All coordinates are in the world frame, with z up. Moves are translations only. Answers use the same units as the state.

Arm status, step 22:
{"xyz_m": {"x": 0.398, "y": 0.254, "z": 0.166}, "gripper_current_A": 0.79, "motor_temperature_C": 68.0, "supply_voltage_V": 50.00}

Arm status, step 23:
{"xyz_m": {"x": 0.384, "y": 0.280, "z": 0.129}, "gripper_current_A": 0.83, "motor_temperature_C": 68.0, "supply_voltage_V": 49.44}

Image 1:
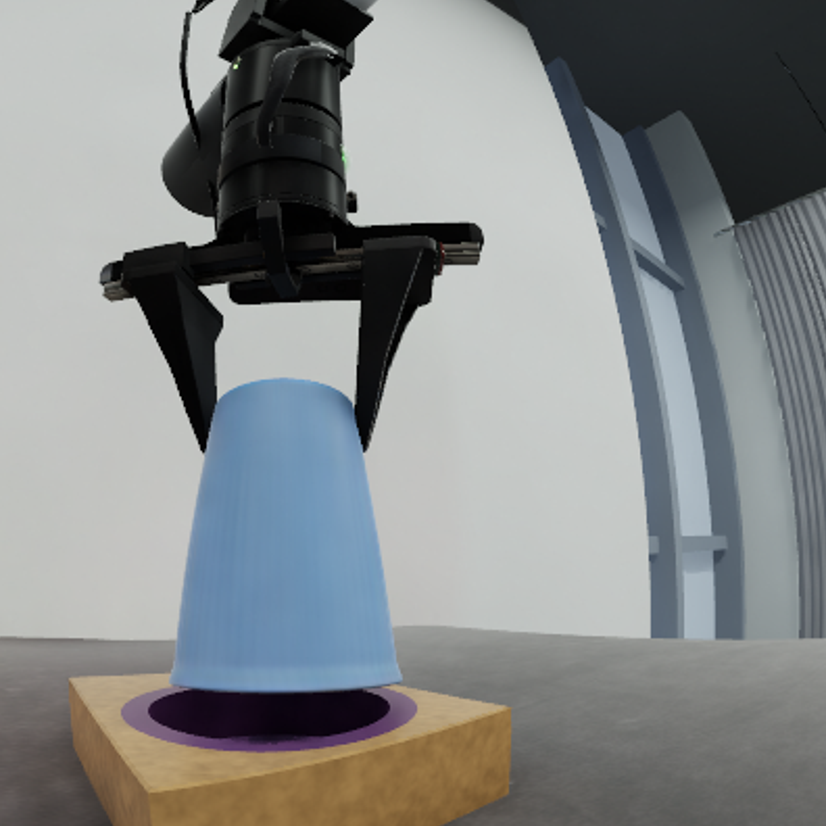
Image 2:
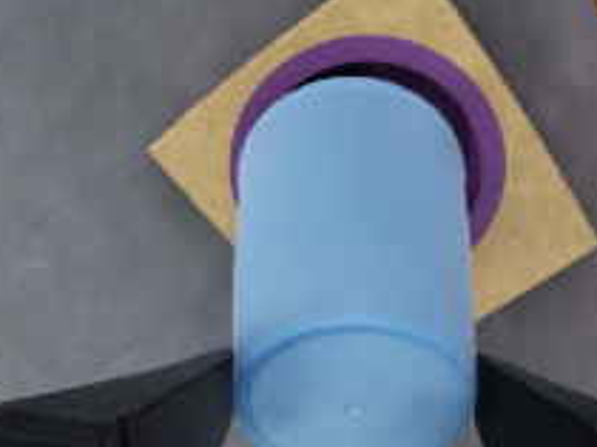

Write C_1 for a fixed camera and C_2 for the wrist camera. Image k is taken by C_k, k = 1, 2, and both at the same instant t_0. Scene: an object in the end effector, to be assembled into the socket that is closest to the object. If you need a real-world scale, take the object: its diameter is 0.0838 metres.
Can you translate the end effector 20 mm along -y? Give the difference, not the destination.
{"x": 0.000, "y": -0.020, "z": 0.000}
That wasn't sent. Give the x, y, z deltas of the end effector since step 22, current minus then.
{"x": -0.014, "y": 0.026, "z": -0.037}
